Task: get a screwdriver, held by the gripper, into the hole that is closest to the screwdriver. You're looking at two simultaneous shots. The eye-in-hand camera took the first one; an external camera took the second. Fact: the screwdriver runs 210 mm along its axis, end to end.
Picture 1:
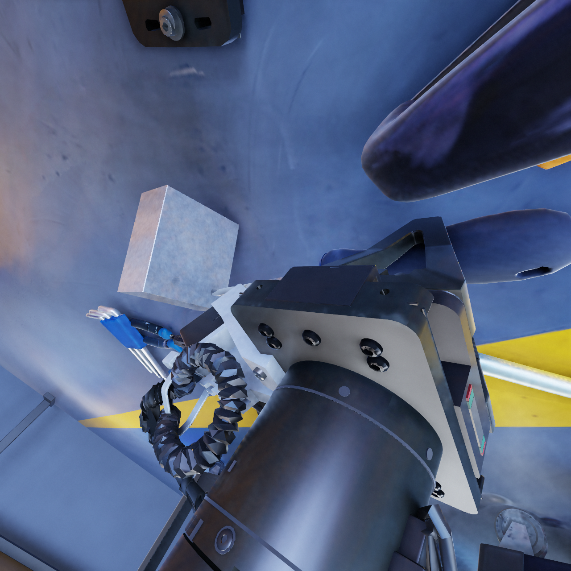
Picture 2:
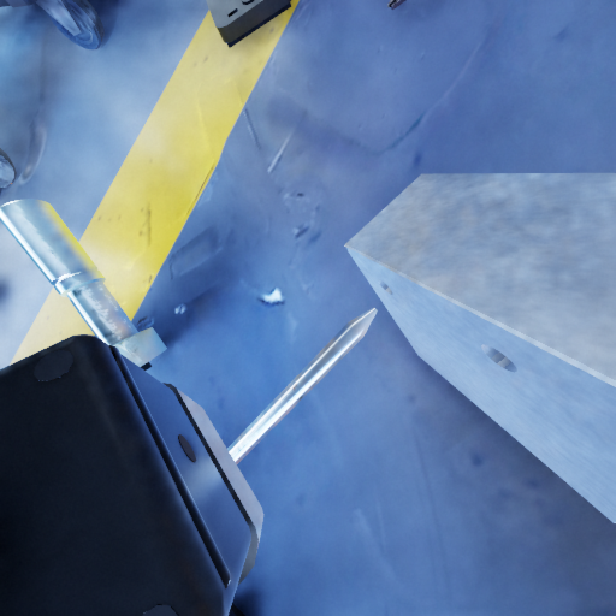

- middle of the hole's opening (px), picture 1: x=214, y=292
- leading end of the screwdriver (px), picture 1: x=212, y=294
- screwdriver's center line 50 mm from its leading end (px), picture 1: x=265, y=286
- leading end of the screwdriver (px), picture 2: x=375, y=308
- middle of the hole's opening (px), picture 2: x=384, y=286
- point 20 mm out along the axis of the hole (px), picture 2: x=336, y=329
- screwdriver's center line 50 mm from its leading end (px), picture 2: x=261, y=424
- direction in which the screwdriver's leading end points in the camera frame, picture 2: [0.67, -0.72, -0.16]
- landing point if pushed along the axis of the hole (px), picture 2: x=397, y=290
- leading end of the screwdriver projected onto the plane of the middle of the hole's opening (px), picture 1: x=206, y=294

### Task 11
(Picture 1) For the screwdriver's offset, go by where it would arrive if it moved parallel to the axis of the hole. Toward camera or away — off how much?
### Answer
8 mm toward the camera.

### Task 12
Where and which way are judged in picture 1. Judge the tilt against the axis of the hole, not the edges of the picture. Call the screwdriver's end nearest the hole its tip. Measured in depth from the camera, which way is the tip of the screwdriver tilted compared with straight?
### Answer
Toward the camera

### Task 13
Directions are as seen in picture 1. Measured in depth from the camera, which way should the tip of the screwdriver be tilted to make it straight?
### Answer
Away from the camera

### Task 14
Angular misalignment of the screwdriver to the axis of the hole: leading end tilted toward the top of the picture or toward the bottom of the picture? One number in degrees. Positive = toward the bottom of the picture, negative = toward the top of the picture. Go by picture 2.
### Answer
-3.9
